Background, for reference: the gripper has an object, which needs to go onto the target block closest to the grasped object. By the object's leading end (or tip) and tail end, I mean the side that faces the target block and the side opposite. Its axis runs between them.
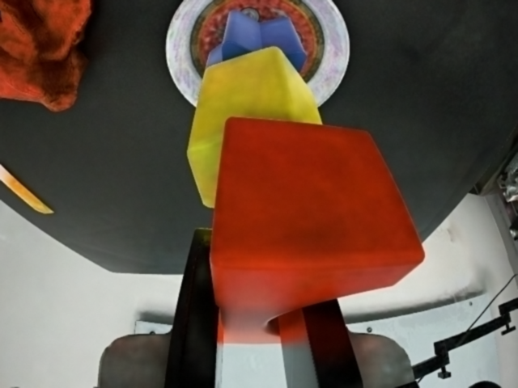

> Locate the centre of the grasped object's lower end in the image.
[277, 215]
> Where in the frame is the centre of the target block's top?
[261, 182]
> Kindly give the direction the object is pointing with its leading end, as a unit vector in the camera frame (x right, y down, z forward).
[-0.02, -0.75, 0.66]
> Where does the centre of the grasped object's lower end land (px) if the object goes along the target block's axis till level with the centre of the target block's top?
[276, 193]
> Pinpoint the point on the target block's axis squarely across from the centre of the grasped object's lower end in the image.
[262, 204]
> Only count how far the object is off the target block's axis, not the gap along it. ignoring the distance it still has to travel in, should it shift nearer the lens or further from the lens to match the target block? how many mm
nearer the lens, 6 mm
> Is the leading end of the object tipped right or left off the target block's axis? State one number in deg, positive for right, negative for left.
-0.7
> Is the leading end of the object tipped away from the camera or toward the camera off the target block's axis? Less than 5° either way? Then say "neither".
Away
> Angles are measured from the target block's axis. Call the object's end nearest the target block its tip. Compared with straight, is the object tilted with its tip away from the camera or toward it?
It's tilted with its tip away from the camera.
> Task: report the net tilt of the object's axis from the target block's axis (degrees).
8.1
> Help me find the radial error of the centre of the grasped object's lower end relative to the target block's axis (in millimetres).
7
